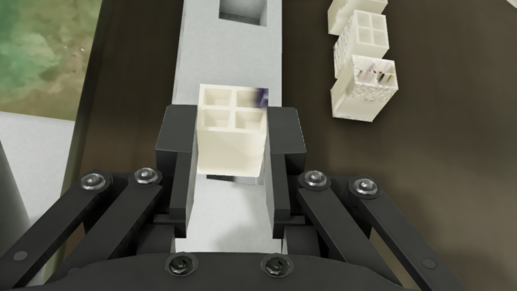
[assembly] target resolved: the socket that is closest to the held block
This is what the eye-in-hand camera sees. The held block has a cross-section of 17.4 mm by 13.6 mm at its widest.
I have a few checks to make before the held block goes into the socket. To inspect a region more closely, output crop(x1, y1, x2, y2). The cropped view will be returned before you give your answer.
crop(130, 90, 310, 270)
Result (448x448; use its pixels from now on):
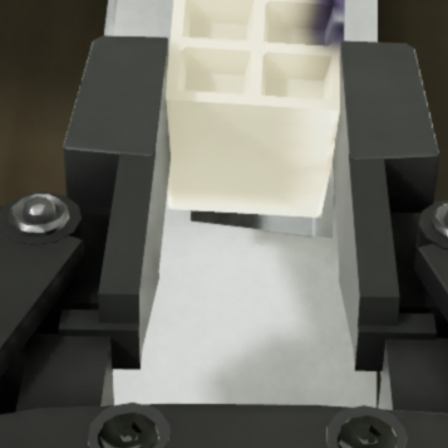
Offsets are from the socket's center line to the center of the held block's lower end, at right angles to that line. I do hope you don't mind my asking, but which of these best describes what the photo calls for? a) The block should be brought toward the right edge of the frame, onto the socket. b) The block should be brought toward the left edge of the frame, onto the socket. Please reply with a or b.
a
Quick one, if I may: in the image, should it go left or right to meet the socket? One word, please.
right
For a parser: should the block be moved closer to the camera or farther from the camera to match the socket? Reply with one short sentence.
It should be moved farther from the camera.
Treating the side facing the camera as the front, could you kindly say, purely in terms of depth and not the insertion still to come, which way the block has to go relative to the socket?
Toward the back
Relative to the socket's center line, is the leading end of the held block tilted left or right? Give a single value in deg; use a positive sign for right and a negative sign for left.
8
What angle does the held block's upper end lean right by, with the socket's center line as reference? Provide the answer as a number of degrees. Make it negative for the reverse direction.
-8
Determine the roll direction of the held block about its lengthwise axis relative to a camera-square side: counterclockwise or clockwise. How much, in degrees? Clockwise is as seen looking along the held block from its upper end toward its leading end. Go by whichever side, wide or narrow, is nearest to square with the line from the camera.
2° counterclockwise
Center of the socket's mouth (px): (264, 178)
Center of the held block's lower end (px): (247, 160)
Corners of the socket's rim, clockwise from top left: (197, 120), (334, 138), (332, 238), (190, 221)
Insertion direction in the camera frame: [-0.23, 0.46, 0.86]
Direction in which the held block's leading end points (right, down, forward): [-0.09, 0.49, 0.87]
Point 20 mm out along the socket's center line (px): (298, 101)
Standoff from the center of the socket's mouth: 13.8 mm
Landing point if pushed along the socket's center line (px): (227, 210)
